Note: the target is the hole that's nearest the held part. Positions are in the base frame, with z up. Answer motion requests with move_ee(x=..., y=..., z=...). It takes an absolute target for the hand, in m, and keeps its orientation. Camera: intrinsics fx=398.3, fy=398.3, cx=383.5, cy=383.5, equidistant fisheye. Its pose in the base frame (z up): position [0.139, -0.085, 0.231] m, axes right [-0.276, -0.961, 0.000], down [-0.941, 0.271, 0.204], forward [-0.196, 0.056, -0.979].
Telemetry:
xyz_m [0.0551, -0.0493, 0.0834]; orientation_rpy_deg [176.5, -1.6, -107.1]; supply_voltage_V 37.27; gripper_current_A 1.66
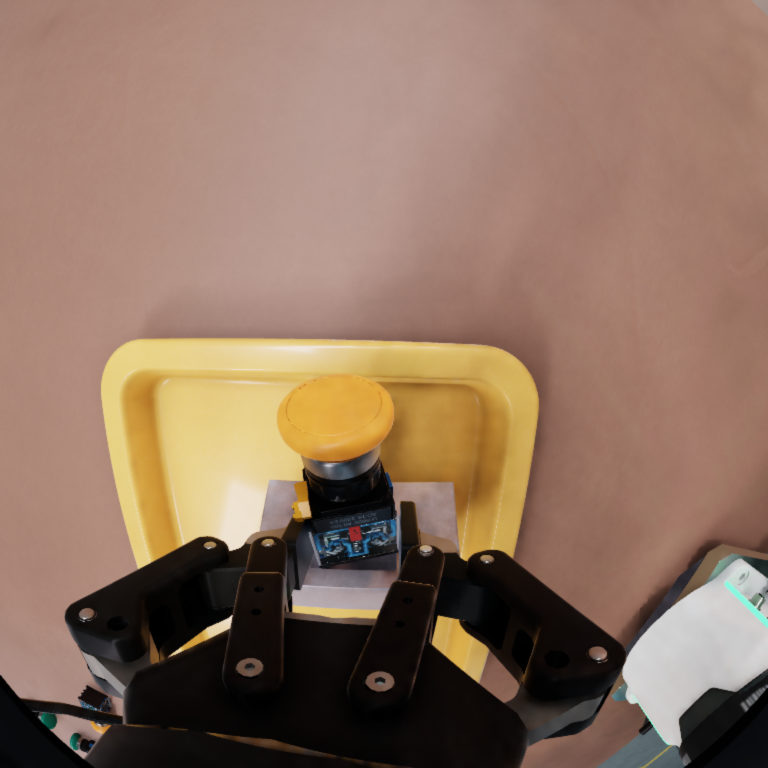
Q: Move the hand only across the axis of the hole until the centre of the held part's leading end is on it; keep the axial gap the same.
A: move_ee(x=0.0549, y=-0.0493, z=0.0837)
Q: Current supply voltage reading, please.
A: 37.27 V
